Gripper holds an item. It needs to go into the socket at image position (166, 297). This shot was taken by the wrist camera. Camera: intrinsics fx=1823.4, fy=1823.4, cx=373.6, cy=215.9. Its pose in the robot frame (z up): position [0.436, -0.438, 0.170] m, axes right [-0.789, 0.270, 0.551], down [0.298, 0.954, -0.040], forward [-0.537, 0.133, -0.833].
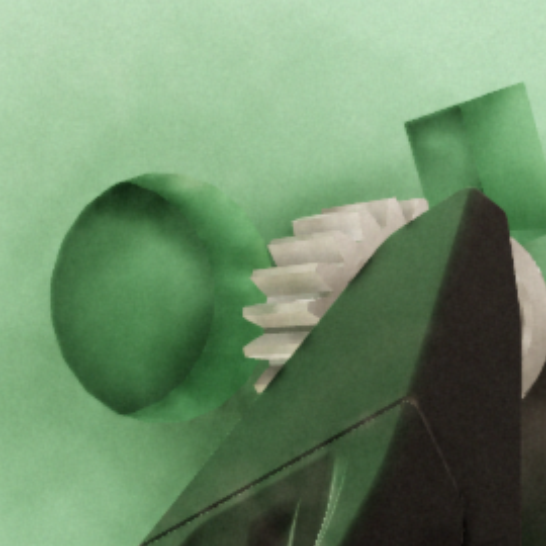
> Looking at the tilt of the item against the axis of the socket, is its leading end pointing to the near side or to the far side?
Near side
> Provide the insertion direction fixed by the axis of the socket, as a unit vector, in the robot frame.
[0.00, 0.00, -1.00]
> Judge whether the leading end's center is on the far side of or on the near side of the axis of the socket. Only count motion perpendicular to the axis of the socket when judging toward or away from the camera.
Far side
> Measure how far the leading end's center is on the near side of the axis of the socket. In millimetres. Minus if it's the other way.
-14
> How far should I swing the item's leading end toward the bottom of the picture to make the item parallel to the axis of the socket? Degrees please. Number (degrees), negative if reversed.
-3
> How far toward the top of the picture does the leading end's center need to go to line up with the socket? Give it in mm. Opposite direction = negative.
3
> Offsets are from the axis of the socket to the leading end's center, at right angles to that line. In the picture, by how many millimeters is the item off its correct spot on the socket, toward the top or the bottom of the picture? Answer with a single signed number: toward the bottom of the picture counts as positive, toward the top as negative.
+3 mm
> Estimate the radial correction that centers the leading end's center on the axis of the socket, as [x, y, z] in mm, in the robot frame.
[12.3, -7.3, 0.0]
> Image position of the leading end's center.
(345, 329)
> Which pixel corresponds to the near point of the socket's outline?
(49, 295)
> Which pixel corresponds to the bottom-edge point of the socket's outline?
(165, 423)
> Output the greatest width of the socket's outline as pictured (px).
250
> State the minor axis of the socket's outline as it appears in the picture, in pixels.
223
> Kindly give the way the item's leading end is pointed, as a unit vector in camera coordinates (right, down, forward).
[-0.59, 0.09, 0.80]
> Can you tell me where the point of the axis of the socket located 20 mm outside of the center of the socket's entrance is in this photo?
(274, 296)
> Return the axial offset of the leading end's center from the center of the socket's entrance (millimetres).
9
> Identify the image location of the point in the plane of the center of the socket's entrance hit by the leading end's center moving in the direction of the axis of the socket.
(294, 328)
